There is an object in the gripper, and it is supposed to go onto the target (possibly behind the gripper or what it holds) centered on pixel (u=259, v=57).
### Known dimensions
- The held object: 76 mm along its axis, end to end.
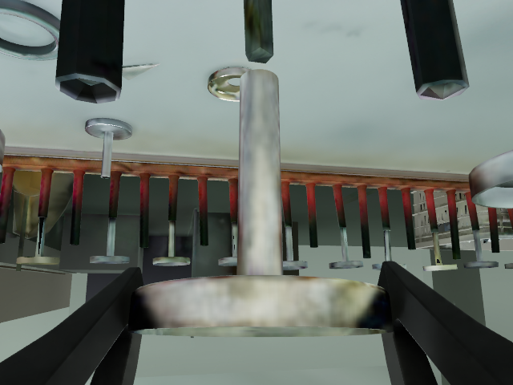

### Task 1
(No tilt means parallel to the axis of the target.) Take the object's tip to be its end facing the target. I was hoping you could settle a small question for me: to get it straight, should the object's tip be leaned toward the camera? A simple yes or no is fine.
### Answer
Yes
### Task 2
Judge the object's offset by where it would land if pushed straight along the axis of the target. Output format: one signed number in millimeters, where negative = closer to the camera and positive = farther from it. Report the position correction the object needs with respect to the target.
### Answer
-2.1
